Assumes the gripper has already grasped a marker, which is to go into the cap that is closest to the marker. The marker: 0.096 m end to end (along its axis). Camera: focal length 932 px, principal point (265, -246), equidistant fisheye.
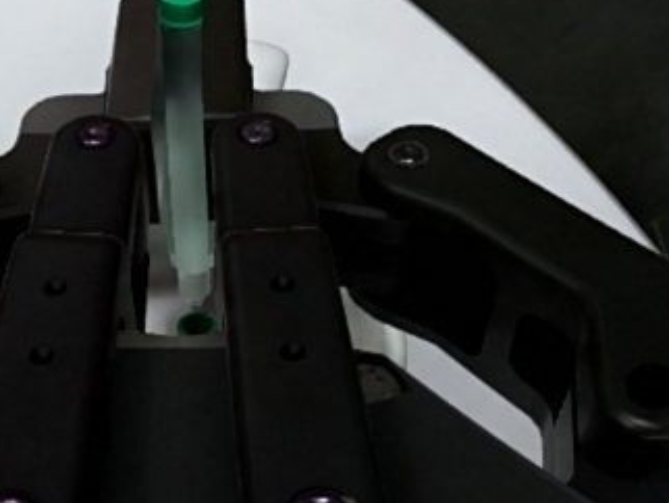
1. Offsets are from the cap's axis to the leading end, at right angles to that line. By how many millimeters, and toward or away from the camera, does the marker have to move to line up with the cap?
2.2 mm away from the camera.
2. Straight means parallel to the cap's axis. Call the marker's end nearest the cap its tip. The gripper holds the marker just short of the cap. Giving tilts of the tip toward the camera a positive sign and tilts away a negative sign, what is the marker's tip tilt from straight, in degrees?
-8°
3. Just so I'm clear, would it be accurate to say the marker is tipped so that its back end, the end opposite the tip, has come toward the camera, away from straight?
Yes
